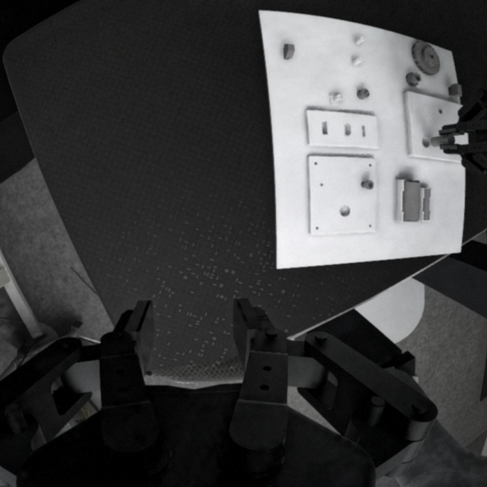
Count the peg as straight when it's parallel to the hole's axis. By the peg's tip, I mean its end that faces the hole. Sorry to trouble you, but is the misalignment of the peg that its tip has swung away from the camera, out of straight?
Yes
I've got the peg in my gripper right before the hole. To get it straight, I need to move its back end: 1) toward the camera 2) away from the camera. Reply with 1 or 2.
2
